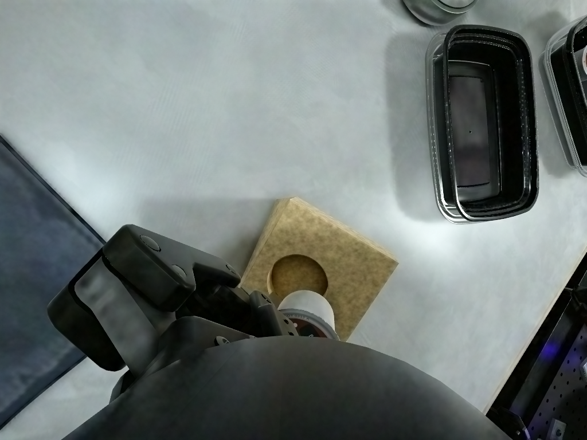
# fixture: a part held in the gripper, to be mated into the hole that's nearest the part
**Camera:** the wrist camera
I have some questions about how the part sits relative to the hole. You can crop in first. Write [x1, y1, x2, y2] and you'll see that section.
[220, 180, 390, 350]
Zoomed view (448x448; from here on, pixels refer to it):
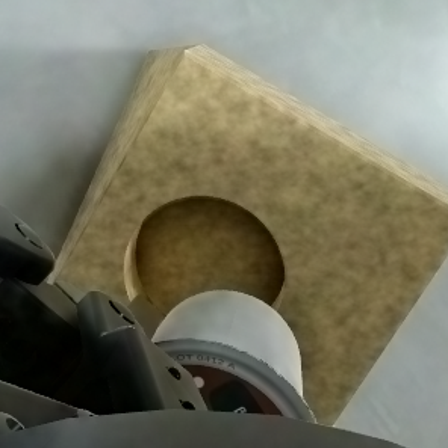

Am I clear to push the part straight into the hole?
Not yet. Move the part 12.7 mm to the left and 11.4 mm nearer to the camera. Then push it straight in.
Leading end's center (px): (226, 358)
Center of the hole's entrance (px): (203, 275)
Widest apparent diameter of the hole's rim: 164 px
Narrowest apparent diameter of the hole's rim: 153 px
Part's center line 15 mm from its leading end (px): (218, 388)
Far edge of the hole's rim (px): (179, 347)
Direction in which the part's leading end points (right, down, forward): [0.17, -0.14, 0.97]
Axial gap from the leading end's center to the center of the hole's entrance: 19.1 mm
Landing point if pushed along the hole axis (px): (234, 328)
